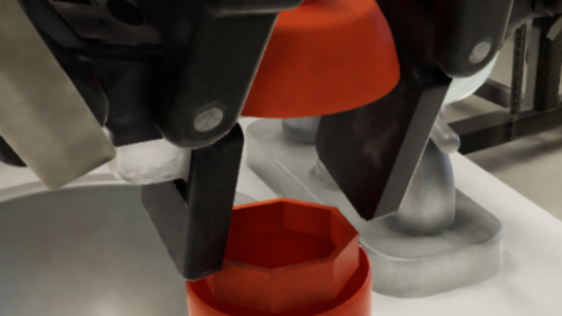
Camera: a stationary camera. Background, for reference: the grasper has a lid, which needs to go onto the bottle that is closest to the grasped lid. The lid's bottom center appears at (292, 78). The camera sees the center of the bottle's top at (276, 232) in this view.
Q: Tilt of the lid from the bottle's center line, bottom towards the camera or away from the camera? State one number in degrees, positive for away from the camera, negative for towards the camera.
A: 1

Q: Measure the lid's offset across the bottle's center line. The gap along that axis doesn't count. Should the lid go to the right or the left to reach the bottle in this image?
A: The left

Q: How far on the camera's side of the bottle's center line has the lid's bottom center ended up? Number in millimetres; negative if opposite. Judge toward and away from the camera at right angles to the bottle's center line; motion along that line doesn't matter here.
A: 3.9

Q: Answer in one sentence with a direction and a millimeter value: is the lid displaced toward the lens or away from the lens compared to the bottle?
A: It is displaced 3.9 mm toward the lens.

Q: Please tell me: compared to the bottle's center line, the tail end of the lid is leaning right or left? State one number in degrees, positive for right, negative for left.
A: -1
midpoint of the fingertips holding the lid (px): (272, 212)
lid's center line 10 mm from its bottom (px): (289, 19)
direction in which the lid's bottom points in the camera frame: [0.01, 0.88, 0.48]
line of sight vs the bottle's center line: 62°
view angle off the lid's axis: 71°
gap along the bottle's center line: 30.5 mm
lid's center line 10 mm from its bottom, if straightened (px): (290, 18)
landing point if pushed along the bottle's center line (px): (298, 241)
